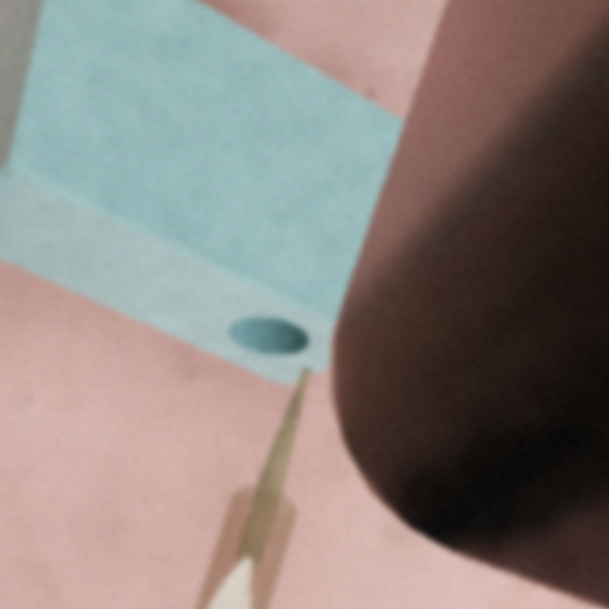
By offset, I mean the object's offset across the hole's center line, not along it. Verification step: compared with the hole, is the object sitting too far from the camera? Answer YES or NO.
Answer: NO

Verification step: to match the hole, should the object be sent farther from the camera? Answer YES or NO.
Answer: YES

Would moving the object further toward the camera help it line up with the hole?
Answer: No

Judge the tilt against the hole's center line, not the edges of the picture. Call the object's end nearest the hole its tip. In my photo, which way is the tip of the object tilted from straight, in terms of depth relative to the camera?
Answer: Away from the camera

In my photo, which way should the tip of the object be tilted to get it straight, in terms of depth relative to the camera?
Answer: Toward the camera

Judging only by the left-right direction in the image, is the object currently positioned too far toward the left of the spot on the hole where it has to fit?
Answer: No

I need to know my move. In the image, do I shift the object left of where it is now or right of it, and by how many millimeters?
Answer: Left of it, 5.0 mm

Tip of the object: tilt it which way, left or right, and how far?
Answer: 7.0° to the left

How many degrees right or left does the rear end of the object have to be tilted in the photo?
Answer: 7.0° right.
